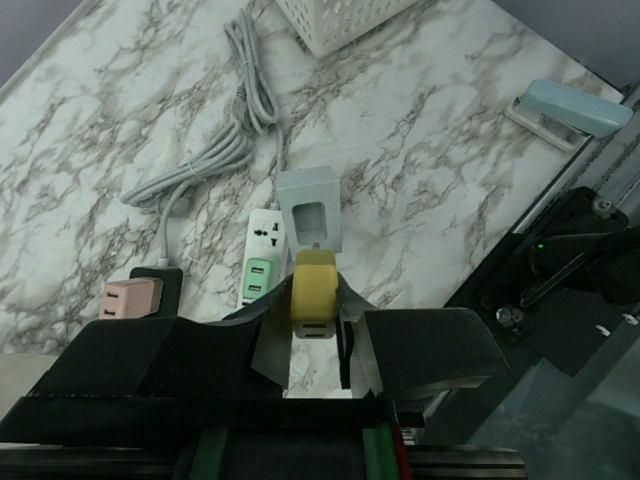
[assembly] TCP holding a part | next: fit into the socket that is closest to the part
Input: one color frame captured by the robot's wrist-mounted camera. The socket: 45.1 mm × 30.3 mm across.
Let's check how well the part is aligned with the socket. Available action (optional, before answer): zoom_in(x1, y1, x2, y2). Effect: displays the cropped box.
zoom_in(190, 150, 430, 390)
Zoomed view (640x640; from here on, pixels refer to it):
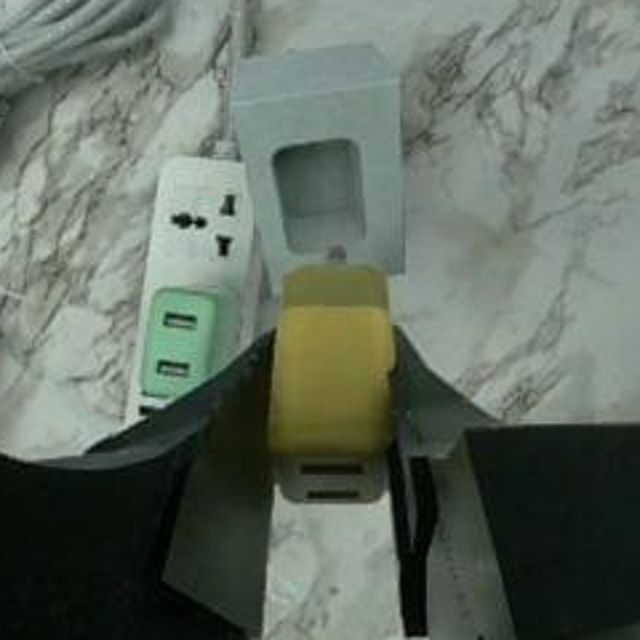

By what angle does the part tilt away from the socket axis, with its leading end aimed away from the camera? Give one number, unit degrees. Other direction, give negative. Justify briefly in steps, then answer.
If it were straight, the part would be seen about 38° from end-on
It's seen about 51° from end-on
Its back end leans 51 - 38 = 13° away from the camera, so its leading end points toward the camera
=> -13

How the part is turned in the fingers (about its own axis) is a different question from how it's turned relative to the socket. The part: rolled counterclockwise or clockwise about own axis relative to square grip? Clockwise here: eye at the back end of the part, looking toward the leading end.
Clockwise

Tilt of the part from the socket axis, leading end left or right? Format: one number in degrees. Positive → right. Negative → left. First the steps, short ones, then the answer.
Leading end at [335, 260]
50 mm back along its center line: [333, 427]
If it were straight, that would be at [366, 398]
The difference has a component of 39.8 px left
At about 4.44 px/mm, that's 39.8 / 4.44 = 9.0 mm
Its back end leans asin(9.0 / 50) = 10° that way, so its leading end points right
=> 10

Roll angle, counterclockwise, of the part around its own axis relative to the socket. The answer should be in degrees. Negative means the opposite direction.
-6

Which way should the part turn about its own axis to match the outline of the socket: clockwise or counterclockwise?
Counterclockwise

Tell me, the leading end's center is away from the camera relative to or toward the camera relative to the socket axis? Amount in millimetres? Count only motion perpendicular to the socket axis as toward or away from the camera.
Toward, 0.1 mm
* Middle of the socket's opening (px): [321, 200]
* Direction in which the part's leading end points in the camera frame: [-0.01, -0.75, 0.66]
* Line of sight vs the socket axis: 31°
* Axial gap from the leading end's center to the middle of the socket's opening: 35.7 mm
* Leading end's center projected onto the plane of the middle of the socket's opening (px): [321, 200]
